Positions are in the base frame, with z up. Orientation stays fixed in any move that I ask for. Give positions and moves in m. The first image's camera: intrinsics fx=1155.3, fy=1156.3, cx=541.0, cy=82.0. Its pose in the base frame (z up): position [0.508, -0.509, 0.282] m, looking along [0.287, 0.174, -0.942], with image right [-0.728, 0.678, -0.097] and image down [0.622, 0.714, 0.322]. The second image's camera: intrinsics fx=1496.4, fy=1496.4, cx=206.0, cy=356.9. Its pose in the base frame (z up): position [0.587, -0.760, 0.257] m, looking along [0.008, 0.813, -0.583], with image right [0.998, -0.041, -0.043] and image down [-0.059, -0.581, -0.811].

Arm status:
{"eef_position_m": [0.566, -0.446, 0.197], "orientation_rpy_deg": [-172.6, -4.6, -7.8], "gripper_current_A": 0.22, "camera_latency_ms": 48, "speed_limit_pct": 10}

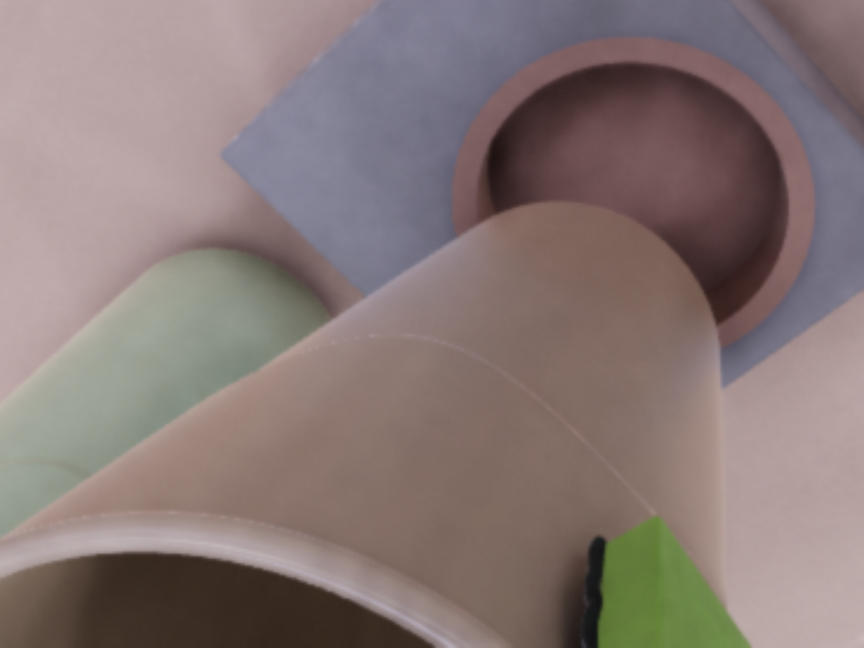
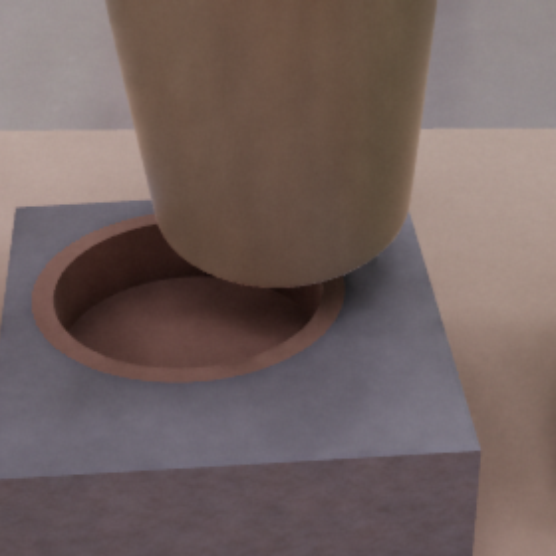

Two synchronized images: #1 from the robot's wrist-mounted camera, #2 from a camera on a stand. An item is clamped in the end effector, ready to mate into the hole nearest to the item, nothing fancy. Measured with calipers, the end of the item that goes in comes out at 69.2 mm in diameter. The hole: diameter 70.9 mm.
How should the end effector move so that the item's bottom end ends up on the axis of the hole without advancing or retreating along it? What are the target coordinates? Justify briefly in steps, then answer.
Now at [0.566, -0.446, 0.197]
Move by [-0.026, -0.009, 0.000]
x: 0.566 - 0.026 = 0.540
y: -0.446 - 0.009 = -0.455
z: 0.197 + 0.000 = 0.197
Final answer: [0.540, -0.455, 0.197]
